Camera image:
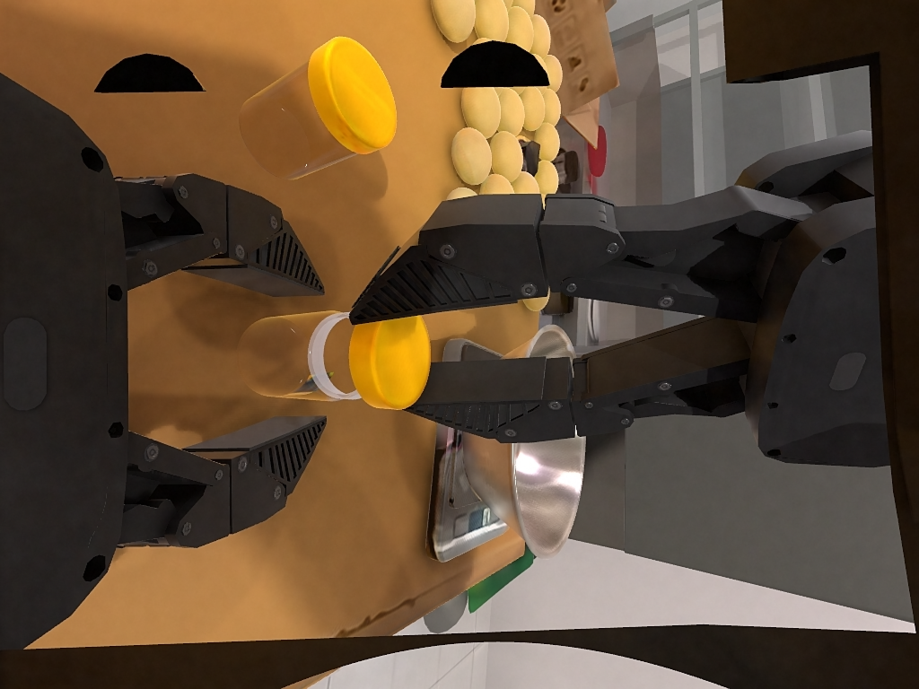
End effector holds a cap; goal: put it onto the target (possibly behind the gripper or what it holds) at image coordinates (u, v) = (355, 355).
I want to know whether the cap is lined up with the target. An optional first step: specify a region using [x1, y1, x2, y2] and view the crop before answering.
[260, 280, 450, 470]
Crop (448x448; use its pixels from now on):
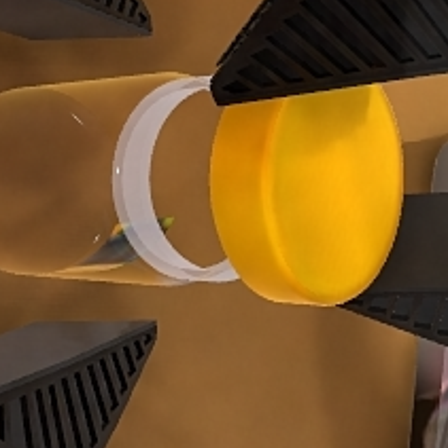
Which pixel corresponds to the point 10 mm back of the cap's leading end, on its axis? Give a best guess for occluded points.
(336, 178)
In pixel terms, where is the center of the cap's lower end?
(290, 178)
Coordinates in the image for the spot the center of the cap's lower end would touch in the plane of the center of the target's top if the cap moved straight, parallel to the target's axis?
(235, 178)
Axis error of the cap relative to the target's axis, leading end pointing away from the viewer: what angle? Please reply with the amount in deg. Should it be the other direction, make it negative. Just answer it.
-6
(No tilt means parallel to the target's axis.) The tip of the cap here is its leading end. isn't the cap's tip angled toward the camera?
yes
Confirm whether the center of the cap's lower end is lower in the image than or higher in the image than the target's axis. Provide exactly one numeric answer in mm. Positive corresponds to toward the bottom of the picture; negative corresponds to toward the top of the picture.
0.1
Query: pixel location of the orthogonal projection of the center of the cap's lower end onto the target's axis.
(281, 177)
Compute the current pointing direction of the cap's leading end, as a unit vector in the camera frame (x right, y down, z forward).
[-0.90, 0.01, 0.43]
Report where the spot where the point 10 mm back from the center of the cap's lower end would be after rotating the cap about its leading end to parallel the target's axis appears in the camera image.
(332, 177)
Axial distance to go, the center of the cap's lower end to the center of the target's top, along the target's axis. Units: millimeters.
14.0 mm
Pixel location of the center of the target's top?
(226, 178)
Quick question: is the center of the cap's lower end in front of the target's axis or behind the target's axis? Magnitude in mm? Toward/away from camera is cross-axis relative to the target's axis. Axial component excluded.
Behind, 2.3 mm
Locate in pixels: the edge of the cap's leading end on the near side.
(204, 179)
